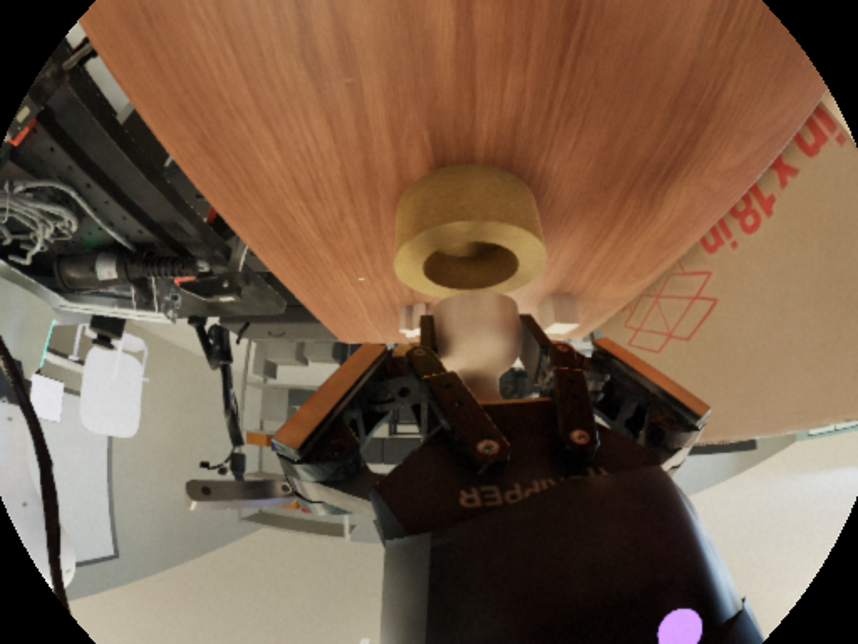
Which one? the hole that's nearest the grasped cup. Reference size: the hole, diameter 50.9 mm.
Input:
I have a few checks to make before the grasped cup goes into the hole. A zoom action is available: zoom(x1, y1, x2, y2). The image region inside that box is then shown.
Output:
zoom(360, 160, 620, 420)
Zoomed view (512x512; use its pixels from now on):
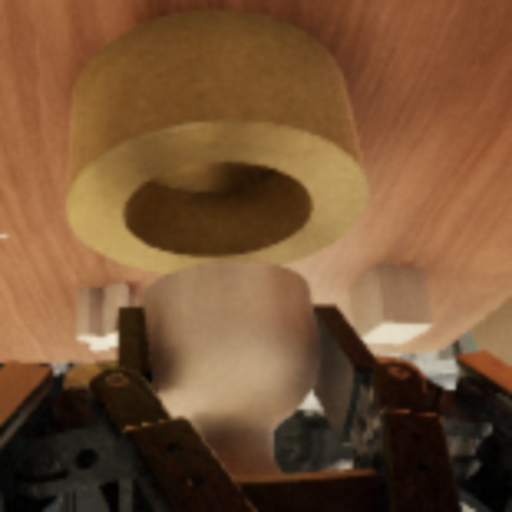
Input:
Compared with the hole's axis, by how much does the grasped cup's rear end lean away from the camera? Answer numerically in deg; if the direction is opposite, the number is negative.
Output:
0
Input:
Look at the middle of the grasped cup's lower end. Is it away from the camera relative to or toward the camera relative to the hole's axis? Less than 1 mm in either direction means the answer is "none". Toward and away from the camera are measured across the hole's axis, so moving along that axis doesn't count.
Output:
away
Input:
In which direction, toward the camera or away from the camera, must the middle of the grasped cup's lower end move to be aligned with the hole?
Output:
toward
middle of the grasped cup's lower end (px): (226, 296)
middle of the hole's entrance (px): (218, 215)
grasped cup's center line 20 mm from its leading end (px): (230, 367)
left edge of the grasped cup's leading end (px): (142, 302)
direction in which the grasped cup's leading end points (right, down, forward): [-0.01, -0.94, 0.34]
